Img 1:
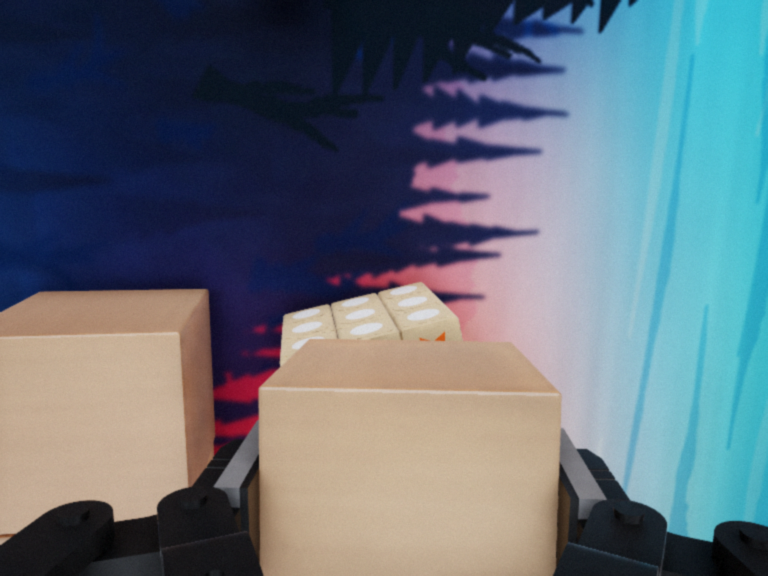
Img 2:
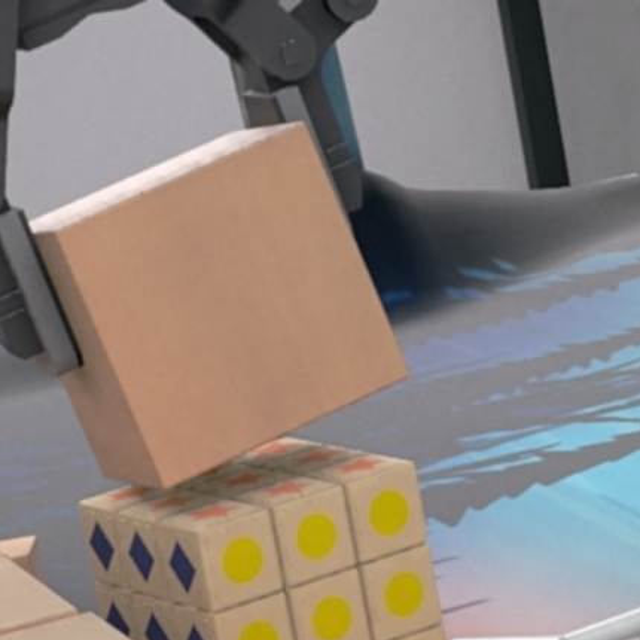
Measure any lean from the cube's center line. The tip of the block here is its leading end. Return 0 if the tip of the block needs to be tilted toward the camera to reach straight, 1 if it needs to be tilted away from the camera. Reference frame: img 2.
1
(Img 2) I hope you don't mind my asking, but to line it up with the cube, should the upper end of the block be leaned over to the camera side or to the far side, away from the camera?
Camera side
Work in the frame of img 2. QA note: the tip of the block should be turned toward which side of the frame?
Left
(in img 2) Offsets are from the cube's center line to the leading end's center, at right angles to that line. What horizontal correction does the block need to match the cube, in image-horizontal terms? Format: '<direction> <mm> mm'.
left 4 mm
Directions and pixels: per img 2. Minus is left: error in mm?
4 mm
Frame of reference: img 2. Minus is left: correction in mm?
-4 mm
